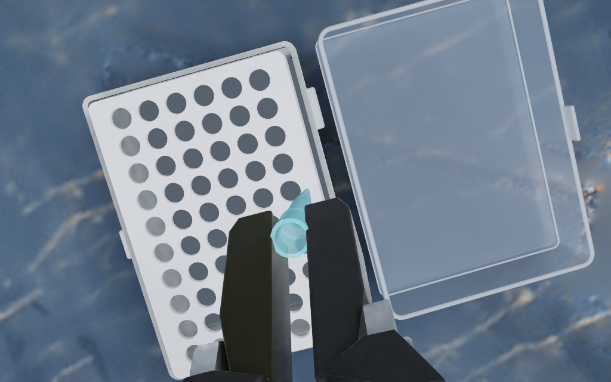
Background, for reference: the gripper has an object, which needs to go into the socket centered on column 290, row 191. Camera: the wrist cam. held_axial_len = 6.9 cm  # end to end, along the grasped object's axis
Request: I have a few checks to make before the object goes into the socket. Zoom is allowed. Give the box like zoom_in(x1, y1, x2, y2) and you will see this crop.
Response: zoom_in(240, 140, 340, 240)
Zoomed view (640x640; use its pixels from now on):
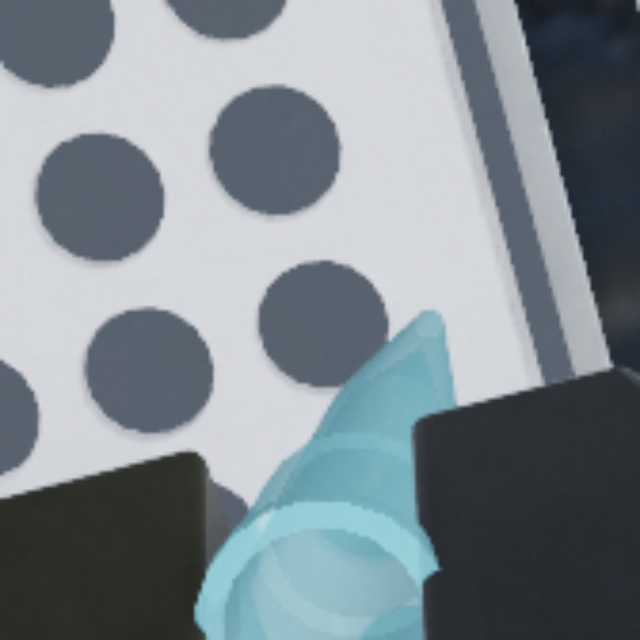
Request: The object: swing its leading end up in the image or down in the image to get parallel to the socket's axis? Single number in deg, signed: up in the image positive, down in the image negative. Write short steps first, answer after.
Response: Leading end at (429, 324)
50 mm back along its center line: (361, 514)
If it were straight, that would be at (393, 525)
The difference has a component of 11.3 px up in the image
At about 24.25 px/mm, that's 11.3 / 24.25 = 0.5 mm
Its back end leans asin(0.5 / 50) = 1° that way, so its leading end points down in the image
Answer: 1
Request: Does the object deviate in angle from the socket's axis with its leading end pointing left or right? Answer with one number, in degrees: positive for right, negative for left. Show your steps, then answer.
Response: Leading end at (429, 324)
50 mm back along its center line: (361, 514)
If it were straight, that would be at (393, 525)
The difference has a component of 31.4 px left
At about 24.62 px/mm, that's 31.4 / 24.62 = 1.3 mm
Its back end leans asin(1.3 / 50) = 1° that way, so its leading end points right
Answer: 1
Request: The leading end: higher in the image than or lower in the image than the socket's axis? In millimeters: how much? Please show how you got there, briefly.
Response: Leading end at (429, 324), socket at (322, 327)
Gap along the axis ≈ 18.9 mm
Pushed straight in, it lands at (439, 271)
Its miss has a component of 57.5 px up in the image
Scale that way ≈ 17.14 px/mm
Offset = 57.5 / 17.14 = 3.4 mm
Answer: higher, 3.4 mm
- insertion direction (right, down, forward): [0.03, -0.16, 0.99]
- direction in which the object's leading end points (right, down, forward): [0.06, -0.15, 0.99]
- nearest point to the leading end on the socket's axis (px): (302, 386)
